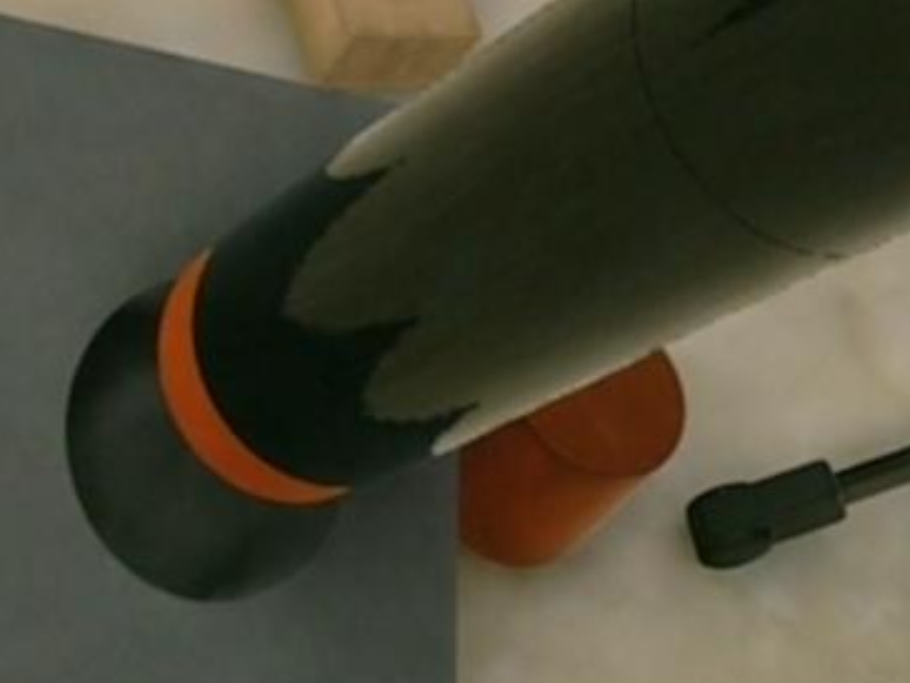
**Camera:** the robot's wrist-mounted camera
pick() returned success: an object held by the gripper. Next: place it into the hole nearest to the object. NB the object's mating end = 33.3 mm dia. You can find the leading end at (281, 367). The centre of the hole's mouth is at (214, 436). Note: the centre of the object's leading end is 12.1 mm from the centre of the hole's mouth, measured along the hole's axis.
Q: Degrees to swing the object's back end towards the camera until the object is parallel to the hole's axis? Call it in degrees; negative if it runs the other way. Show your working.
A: If it were straight, the object would be seen about 34° from end-on
It's seen about 34° from end-on
Its back end leans 34 - 34 = 0°
=> 0
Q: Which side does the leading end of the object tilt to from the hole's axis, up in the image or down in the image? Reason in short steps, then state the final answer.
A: Leading end at (281, 367)
50 mm back along its center line: (531, 220)
If it were straight, that would be at (554, 266)
The difference has a component of 51.1 px up in the image
At about 10.0 px/mm, that's 51.1 / 10.0 = 5.1 mm
Its back end leans asin(5.1 / 50) = 6° that way, so its leading end points down in the image
=> down
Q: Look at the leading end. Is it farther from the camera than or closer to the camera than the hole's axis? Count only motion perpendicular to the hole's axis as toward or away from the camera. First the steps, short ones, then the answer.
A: Leading end at (281, 367), hole at (214, 436)
Gap along the axis ≈ 12.1 mm
Pushed straight in, it lands at (224, 388)
Its miss has a component of 24.8 px farther from the camera
Scale that way ≈ 7.57 px/mm
Offset = 24.8 / 7.57 = 3.3 mm
=> farther
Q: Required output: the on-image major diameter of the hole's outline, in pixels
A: 327 px
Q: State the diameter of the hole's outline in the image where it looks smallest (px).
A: 283 px
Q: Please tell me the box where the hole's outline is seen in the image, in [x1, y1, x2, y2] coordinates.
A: [65, 278, 351, 602]
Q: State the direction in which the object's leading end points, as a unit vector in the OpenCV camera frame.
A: [-0.64, 0.41, 0.65]
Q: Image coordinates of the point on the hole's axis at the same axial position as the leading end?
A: (271, 416)
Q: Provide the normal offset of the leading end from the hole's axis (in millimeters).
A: 5.8 mm
